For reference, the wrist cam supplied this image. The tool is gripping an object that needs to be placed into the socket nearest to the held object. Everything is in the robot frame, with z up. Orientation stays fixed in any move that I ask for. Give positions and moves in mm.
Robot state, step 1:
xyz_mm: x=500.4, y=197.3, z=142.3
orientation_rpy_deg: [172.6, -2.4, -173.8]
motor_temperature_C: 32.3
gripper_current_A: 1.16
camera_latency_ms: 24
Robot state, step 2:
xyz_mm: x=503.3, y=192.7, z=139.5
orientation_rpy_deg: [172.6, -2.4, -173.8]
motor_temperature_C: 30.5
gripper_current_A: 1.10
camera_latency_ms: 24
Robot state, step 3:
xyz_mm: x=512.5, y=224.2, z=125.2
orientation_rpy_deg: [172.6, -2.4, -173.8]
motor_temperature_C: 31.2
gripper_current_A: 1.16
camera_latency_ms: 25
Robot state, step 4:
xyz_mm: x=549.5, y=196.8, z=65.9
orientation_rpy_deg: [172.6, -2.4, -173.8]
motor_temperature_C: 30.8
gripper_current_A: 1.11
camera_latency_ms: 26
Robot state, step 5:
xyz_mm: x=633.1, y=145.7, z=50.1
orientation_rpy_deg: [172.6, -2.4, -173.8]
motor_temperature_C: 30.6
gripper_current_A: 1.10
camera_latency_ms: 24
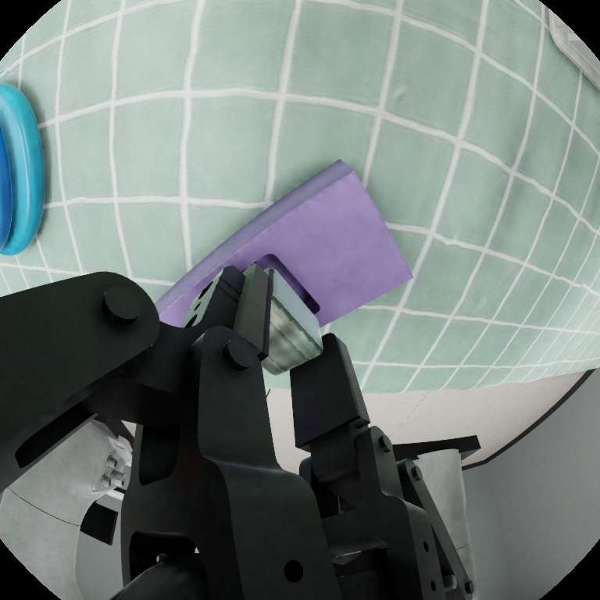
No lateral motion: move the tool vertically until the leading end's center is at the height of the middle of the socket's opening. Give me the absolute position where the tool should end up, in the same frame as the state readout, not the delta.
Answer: x=633.1, y=145.7, z=46.1
